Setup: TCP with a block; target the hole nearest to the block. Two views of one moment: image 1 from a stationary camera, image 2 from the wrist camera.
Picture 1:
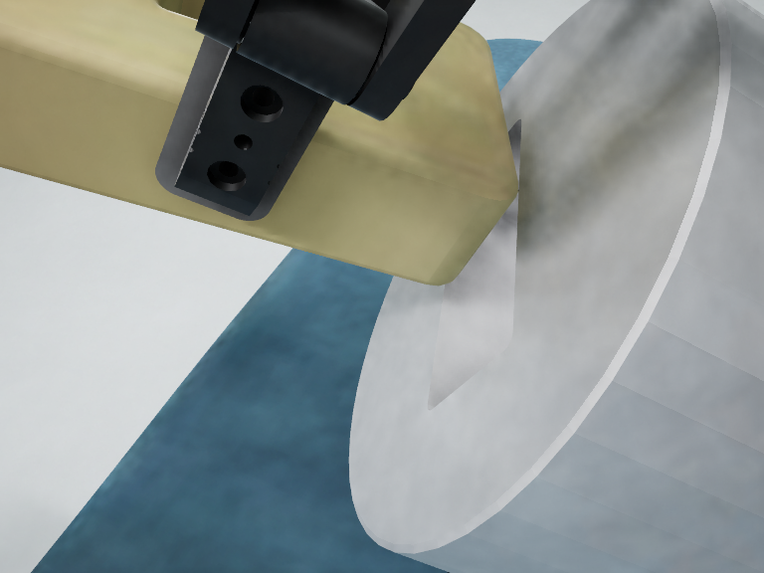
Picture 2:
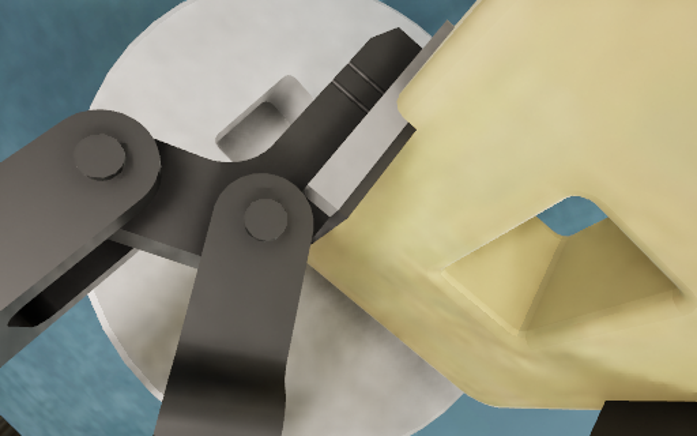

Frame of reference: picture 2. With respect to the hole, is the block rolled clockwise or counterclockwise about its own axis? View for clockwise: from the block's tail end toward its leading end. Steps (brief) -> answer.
Across its leading end, its midline runs from (318, 208) to (486, 352)
Matched to the hole, that would run from (321, 204) to (483, 356)
So it's rolled about 3° counterclockwise
=> counterclockwise
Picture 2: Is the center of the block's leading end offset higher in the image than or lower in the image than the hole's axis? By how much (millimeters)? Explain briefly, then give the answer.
Leading end at (404, 282), hole at (344, 204)
Gap along the axis ≈ 6.0 mm
Pushed straight in, it lands at (393, 282)
Its miss has a component of 86.8 px down in the image
Scale that way ≈ 3.53 px/mm
Offset = 86.8 / 3.53 = 24.6 mm
=> lower, 24.6 mm
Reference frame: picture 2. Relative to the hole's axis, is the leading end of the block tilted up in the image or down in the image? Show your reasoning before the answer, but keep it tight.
Leading end at (404, 282)
50 mm back along its center line: (533, 233)
If it were straight, that would be at (549, 274)
The difference has a component of 42.4 px up in the image
At about 5.33 px/mm, that's 42.4 / 5.33 = 8.0 mm
Its tail end leans asin(8.0 / 50) = 9° that way, so its leading end points down in the image
=> down
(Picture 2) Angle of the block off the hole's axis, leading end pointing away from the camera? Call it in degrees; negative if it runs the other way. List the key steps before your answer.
If it were straight, the block would be seen about 33° from end-on
It's seen about 31° from end-on
Its tail end leans 33 - 31 = 2° closer to the camera, so its leading end points farther from the camera
=> +2
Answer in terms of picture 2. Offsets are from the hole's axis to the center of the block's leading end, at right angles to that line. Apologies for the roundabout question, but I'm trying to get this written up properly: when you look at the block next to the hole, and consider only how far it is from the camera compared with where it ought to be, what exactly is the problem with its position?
It's too far from the camera
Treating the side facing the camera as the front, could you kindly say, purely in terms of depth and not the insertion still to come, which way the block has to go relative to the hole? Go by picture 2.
Toward the front
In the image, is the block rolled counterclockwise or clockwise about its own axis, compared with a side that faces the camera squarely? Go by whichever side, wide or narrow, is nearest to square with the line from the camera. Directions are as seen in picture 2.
counterclockwise
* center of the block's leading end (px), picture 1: (477, 155)
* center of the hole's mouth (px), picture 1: (478, 250)
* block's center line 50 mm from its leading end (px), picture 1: (284, 85)
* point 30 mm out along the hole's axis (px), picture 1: (363, 192)
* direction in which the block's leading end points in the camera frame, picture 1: [0.93, 0.27, 0.26]
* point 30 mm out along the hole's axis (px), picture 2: (402, 181)
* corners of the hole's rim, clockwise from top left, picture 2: (210, 139), (289, 71), (453, 256), (398, 333)
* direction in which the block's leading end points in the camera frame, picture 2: [-0.39, 0.30, 0.87]
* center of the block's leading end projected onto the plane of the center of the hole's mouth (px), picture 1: (497, 166)
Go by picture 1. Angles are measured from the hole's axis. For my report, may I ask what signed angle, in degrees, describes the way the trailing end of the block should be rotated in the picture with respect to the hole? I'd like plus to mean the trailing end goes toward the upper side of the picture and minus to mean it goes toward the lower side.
+8°
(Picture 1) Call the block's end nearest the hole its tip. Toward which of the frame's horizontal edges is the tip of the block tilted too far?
Toward the top edge
